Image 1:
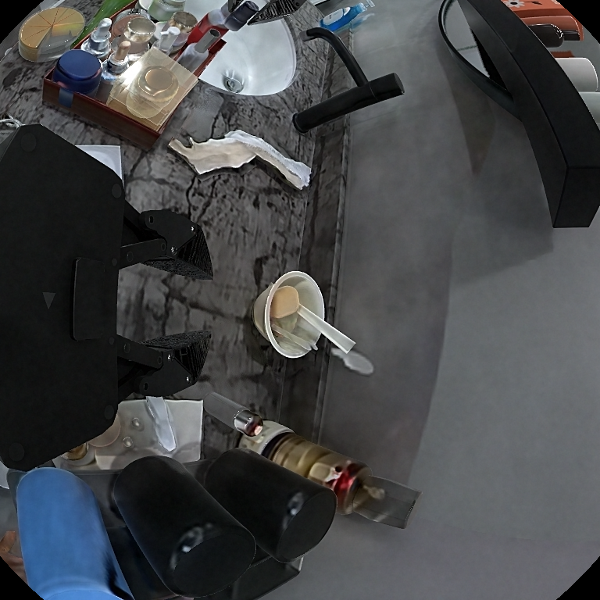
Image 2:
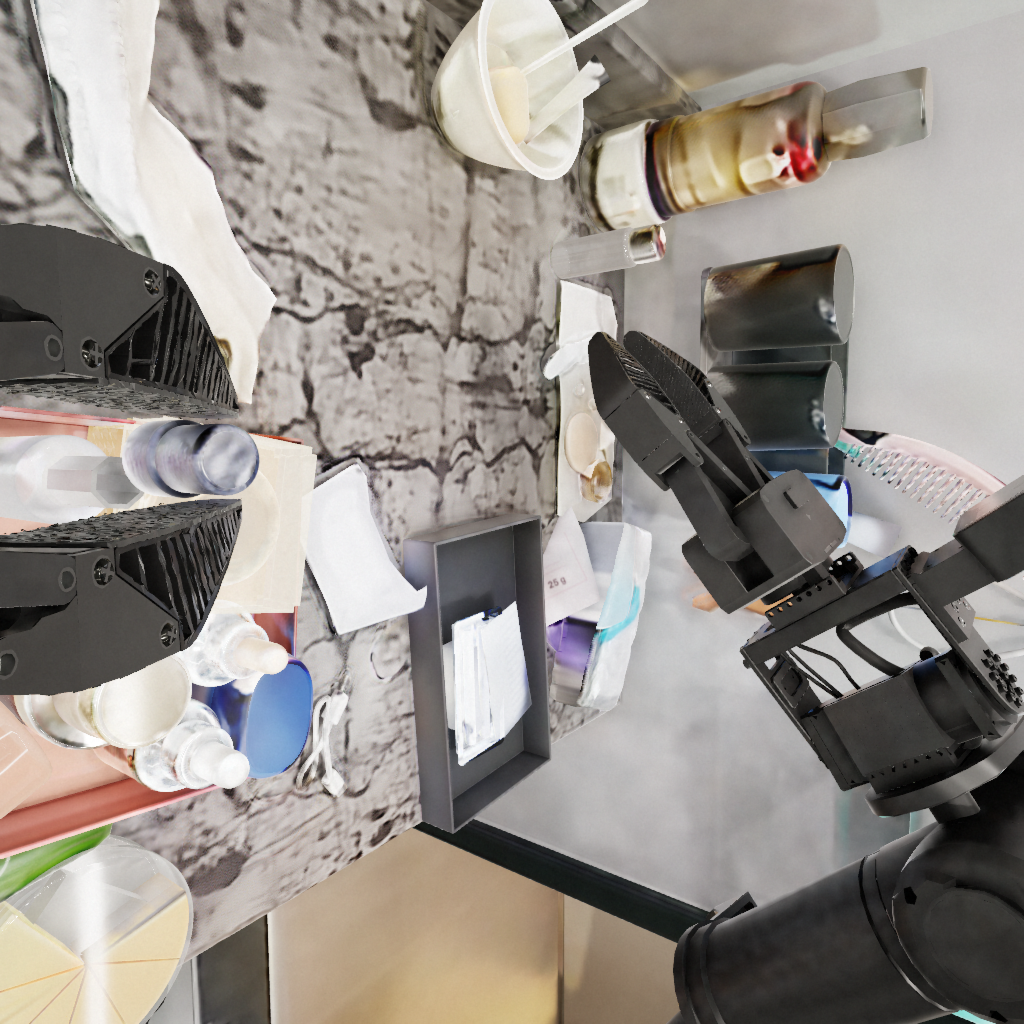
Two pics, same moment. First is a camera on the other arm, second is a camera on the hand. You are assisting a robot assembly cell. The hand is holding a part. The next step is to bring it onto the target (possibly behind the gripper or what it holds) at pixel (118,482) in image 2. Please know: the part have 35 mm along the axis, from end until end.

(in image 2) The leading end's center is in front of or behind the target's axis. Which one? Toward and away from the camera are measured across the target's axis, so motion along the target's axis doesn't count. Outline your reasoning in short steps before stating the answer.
Image 2: leading end at [161, 458], target at [118, 482]
Image 1: leading end at [231, 25], target at [214, 32]
Let g be the gap along the axis, d the offset away from image 2's camera, and s the offset downward in image 2
s ≈ -7.3 mm
In image 2 it looks 10.1 mm out along the axis: 0.41 g + 0.91 d + 0.03 s = 10.1
In image 1 it looks 17.5 mm out along the axis: 0.84 g - 0.54 d - 0.01 s = 17.5
Solving: g = 21.7 mm, d = 1.5 mm
=> Behind
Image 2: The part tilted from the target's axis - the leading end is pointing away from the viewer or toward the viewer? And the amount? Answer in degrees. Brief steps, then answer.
If it were straight, the part would be seen about 27° from end-on
It's seen about 26° from end-on
Its back end leans 27 - 26 = 1° toward the viewer, so its leading end points away from the viewer
=> 1° away
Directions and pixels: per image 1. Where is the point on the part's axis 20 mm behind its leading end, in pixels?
[243, 14]
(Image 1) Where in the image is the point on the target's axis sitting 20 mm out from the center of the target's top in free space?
[225, 22]
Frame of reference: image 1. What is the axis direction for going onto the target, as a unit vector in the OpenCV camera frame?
[-0.74, 0.00, 0.67]
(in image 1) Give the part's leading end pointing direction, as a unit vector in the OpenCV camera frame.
[-0.74, 0.02, 0.67]
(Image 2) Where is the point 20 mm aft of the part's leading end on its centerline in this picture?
[198, 459]
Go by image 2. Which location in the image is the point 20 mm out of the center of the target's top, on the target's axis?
[152, 484]
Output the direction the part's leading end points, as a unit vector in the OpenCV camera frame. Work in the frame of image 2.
[-0.79, -0.05, 0.61]
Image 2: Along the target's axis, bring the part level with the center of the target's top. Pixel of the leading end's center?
[124, 458]
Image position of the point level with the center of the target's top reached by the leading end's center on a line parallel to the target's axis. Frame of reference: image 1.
[219, 36]
